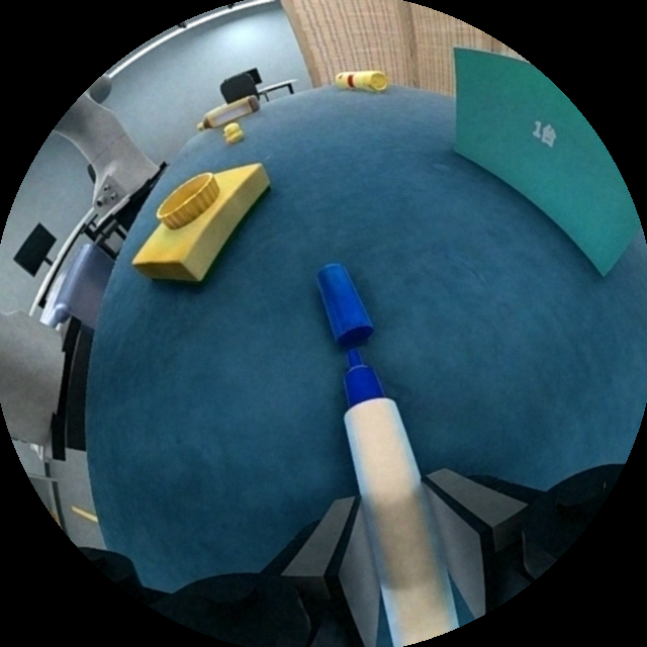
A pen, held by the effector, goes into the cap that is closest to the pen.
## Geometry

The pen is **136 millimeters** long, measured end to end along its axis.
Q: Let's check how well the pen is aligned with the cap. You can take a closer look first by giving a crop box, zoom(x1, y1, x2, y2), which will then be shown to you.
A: zoom(260, 280, 410, 430)
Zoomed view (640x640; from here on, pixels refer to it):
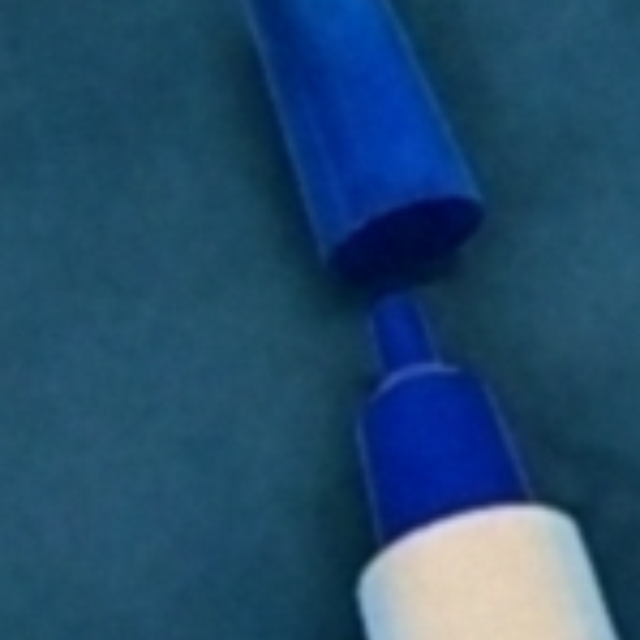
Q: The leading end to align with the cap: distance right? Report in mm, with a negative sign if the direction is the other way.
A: 3
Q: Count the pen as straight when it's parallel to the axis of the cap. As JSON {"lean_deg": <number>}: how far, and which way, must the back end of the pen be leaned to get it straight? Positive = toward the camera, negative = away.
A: {"lean_deg": -20}
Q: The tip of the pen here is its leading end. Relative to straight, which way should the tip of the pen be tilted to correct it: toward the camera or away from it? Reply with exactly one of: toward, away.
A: toward
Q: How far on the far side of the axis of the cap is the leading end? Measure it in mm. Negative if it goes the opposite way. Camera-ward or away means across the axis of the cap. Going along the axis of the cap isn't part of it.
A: -3
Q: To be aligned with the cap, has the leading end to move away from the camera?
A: Yes
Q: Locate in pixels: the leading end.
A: (393, 311)
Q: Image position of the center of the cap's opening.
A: (406, 241)
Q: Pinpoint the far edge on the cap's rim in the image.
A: (415, 269)
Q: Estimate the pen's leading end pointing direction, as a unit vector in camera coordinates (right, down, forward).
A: [-0.14, -0.65, 0.74]
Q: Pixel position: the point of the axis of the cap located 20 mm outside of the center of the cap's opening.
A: (488, 467)
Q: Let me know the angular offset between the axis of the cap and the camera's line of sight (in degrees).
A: 67°
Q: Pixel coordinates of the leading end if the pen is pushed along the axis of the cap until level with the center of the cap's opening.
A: (369, 242)
